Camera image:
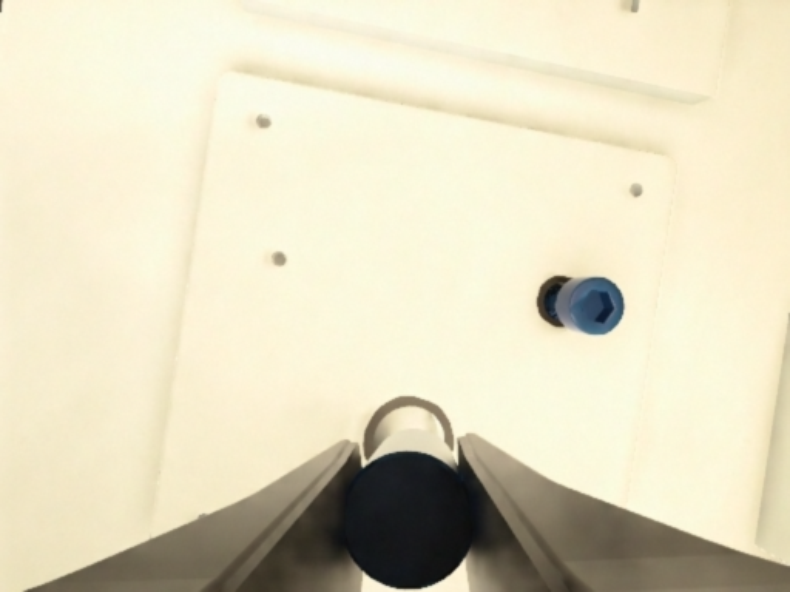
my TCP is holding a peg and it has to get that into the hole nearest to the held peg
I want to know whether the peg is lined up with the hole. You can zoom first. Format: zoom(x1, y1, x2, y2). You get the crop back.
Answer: zoom(290, 222, 660, 592)
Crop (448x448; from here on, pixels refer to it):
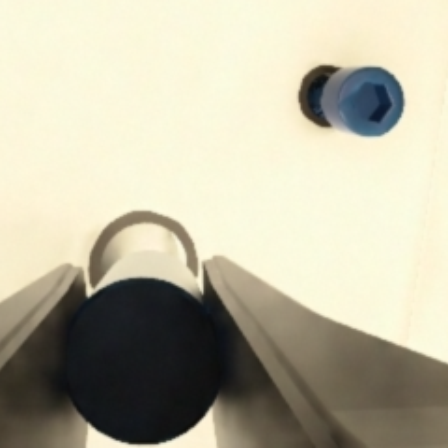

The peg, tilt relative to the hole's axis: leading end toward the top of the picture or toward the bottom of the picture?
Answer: down

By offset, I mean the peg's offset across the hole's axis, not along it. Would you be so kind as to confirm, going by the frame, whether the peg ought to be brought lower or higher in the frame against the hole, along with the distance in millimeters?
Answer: Lower, 2 mm

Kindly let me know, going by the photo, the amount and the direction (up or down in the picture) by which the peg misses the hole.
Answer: Up, 2 mm

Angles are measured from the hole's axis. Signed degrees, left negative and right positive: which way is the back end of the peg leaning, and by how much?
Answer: -12°
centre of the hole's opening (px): (144,267)
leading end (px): (149,302)
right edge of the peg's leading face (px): (201,300)
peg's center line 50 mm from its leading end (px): (142,361)
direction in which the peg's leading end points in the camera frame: [0.04, 0.13, 0.99]
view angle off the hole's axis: 17°
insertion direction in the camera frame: [-0.16, -0.03, 0.99]
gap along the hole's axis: 32 mm
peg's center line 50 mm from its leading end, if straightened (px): (247,440)
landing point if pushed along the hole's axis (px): (118,257)
